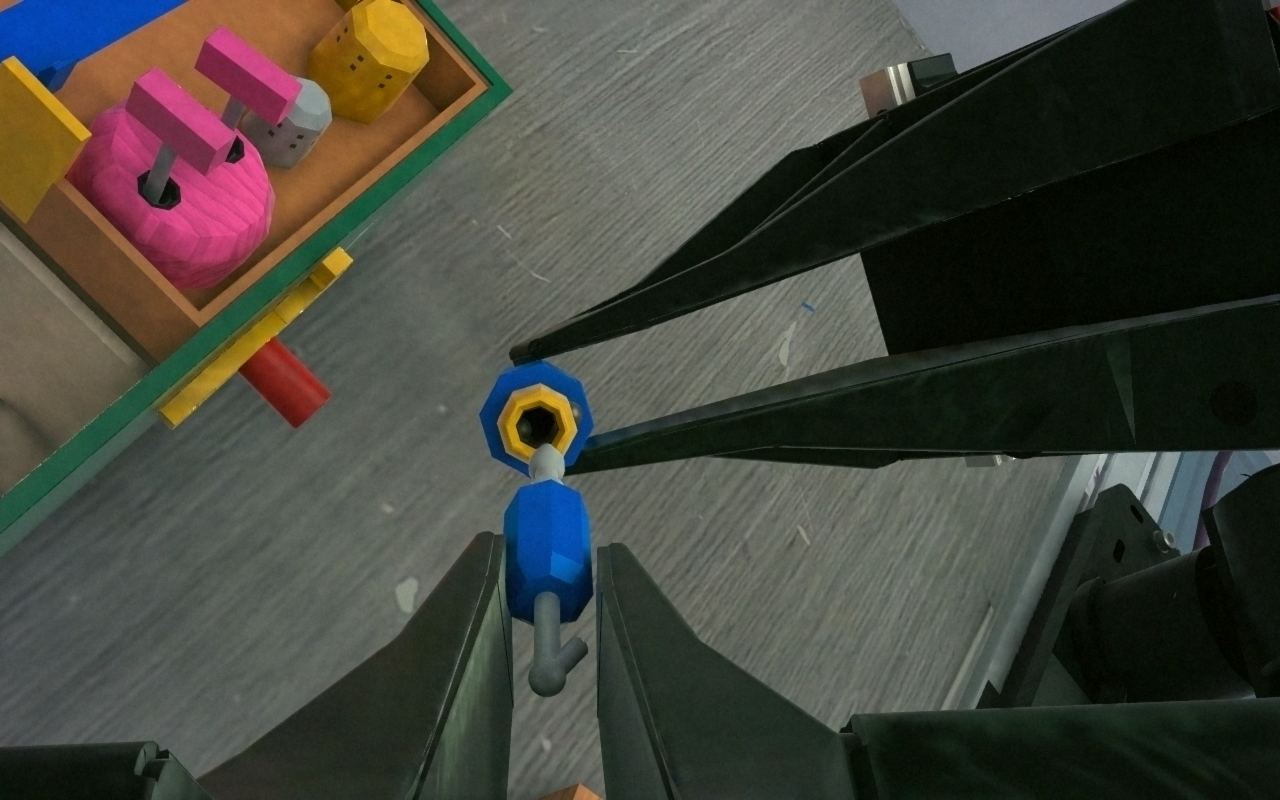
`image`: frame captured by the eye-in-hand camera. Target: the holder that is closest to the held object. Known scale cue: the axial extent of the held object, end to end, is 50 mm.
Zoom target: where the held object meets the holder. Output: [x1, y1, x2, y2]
[410, 300, 660, 550]
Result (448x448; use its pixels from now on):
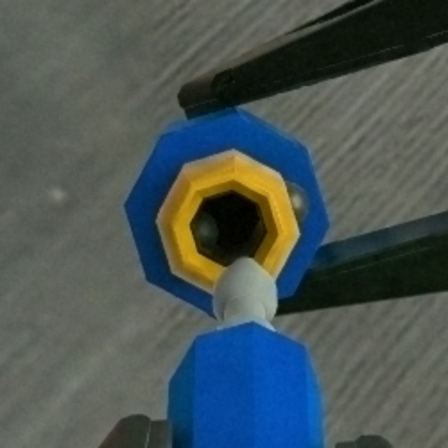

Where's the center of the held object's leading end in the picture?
[244, 266]

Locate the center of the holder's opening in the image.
[228, 228]

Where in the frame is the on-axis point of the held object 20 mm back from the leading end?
[245, 409]

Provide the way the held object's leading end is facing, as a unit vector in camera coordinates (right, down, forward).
[-0.06, -0.42, 0.91]

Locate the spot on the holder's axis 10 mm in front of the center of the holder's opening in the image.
[226, 241]

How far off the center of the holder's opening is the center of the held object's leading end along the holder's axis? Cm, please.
Can't tell exactly from nearly end-on: roughly 2.10 to 4.20 cm. A look from the side would help.

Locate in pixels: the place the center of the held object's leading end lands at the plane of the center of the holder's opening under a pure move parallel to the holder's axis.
[246, 228]

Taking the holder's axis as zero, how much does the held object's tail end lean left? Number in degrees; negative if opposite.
0

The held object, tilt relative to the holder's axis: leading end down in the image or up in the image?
up
